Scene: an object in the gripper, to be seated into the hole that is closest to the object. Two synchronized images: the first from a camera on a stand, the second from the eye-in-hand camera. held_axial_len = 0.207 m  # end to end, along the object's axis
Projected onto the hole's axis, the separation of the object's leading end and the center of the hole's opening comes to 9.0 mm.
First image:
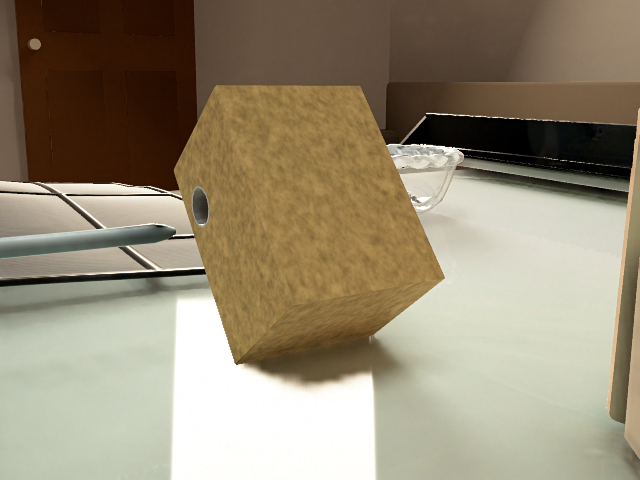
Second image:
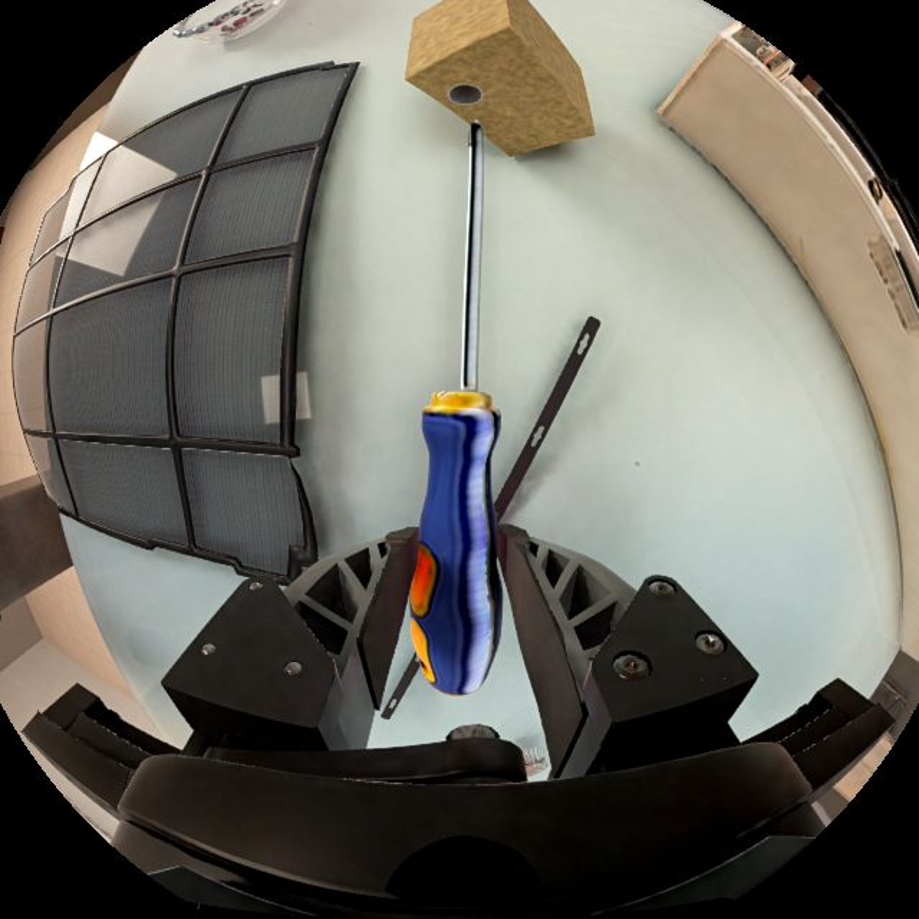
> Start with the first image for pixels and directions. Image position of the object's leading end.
(175, 231)
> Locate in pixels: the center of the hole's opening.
(200, 206)
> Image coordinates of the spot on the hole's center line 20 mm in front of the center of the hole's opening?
(130, 213)
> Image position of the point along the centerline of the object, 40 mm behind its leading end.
(18, 246)
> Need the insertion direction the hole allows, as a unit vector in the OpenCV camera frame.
[0.84, -0.11, 0.53]
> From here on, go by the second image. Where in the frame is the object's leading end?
(475, 120)
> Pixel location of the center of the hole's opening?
(465, 94)
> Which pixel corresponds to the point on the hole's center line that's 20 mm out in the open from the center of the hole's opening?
(465, 132)
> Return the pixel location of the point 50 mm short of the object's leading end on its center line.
(472, 238)
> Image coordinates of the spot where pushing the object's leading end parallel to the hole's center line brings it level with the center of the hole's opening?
(475, 104)
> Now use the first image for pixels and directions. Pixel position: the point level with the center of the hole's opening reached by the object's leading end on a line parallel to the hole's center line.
(206, 227)
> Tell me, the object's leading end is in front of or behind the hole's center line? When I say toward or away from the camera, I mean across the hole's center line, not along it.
In front
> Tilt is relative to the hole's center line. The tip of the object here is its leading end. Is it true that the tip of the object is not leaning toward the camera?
No
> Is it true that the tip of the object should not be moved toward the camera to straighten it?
Yes
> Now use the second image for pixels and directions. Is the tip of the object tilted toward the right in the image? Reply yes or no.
yes
